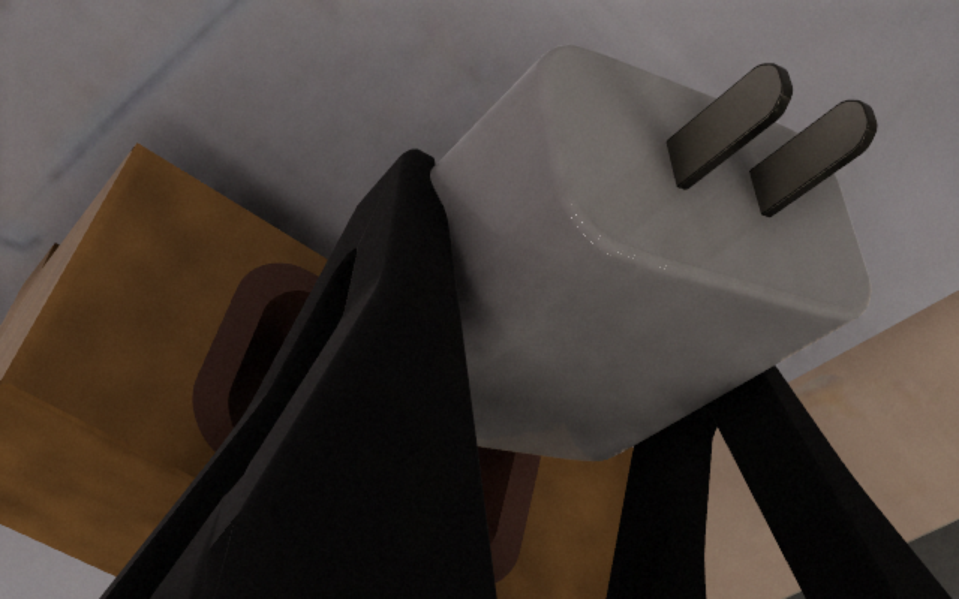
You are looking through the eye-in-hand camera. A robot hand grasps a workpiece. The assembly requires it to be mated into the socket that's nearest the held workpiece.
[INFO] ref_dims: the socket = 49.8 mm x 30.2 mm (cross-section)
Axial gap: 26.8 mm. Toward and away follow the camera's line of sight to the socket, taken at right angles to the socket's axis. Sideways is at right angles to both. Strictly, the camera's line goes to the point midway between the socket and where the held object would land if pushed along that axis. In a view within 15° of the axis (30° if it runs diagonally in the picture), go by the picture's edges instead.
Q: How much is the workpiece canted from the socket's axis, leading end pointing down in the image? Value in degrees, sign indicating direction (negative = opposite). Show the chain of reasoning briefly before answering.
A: Leading end at [480, 363]
50 mm back along its center line: [729, 174]
If it were straight, that would be at [743, 209]
The difference has a component of 36.9 px up in the image
At about 9.08 px/mm, that's 36.9 / 9.08 = 4.1 mm
Its back end leans asin(4.1 / 50) = 5° that way, so its leading end points down in the image
Answer: 5

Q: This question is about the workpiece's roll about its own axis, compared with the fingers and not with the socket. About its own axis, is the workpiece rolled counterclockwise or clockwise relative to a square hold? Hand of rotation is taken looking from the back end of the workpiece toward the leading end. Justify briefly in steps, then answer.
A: Across its leading end, its midline runs from [469, 280] to [491, 453]
Square in the fingers, that would run from [487, 287] to [471, 448]
So it's rolled about 13° counterclockwise
Answer: Counterclockwise

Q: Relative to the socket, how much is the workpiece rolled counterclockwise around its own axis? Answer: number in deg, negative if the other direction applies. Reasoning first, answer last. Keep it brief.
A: Across its leading end, its midline runs from [469, 280] to [491, 453]
Matched to the socket, that would run from [496, 292] to [461, 443]
So it's rolled about 20° counterclockwise
Answer: 20
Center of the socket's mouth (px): [383, 424]
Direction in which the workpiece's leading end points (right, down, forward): [-0.55, 0.46, 0.70]
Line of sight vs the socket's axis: 36°
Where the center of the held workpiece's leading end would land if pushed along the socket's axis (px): [382, 421]
